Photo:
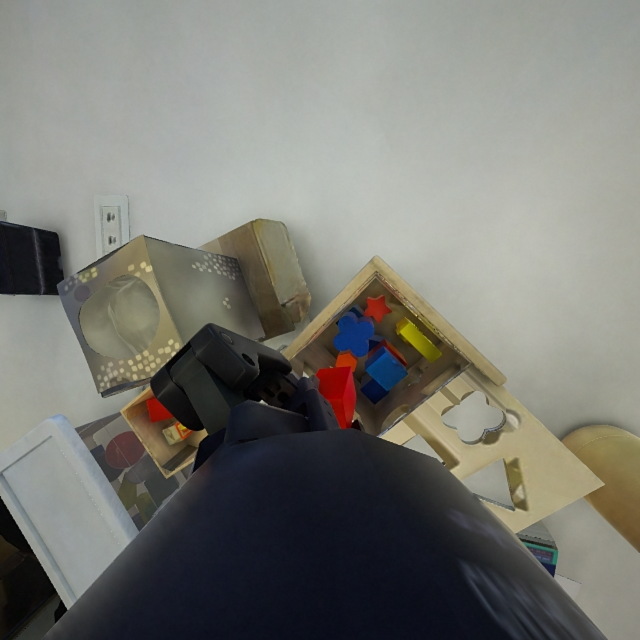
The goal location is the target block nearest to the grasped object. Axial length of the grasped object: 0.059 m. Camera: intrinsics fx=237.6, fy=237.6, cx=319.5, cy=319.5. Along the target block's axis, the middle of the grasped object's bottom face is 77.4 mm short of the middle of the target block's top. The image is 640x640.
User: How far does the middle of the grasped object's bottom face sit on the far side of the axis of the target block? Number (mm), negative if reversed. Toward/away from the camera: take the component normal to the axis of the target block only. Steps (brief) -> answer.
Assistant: Leading end at (337, 382), target block at (346, 363)
Gap along the axis ≈ 77.4 mm
Pushed straight on, it lands at (347, 357)
Its miss has a component of 6.0 px towards the camera
Scale that way ≈ 0.8 px/mm
Offset = 6.0 / 0.8 = 7.5 mm
Answer: -7.5
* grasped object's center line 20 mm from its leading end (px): (333, 392)
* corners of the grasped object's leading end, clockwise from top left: (318, 368), (351, 365), (356, 397), (324, 398)
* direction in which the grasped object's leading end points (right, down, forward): [0.24, -0.15, 0.96]
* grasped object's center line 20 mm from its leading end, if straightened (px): (333, 392)
